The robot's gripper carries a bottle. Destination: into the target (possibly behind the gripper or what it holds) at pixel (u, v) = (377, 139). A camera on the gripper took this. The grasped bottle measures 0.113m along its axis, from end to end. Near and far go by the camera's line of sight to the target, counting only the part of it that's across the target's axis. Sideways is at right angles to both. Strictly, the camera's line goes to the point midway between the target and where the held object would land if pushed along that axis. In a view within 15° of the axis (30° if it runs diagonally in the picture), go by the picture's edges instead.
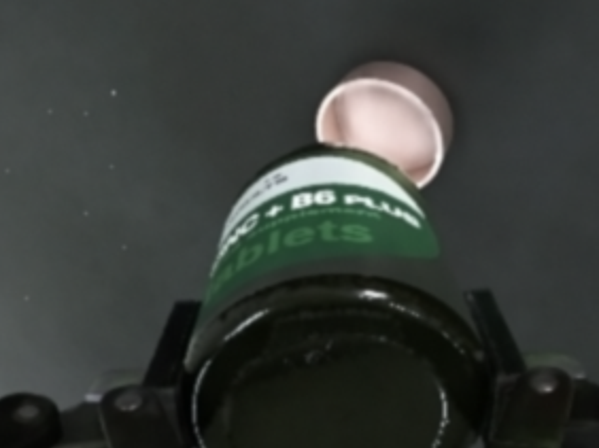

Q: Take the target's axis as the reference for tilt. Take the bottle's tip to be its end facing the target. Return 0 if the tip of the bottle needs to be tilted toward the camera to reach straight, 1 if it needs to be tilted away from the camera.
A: 0
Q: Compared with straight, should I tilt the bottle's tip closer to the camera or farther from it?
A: Closer to the camera.
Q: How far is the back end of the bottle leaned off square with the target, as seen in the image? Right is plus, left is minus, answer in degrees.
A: 14.0°
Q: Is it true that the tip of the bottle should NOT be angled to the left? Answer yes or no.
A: yes
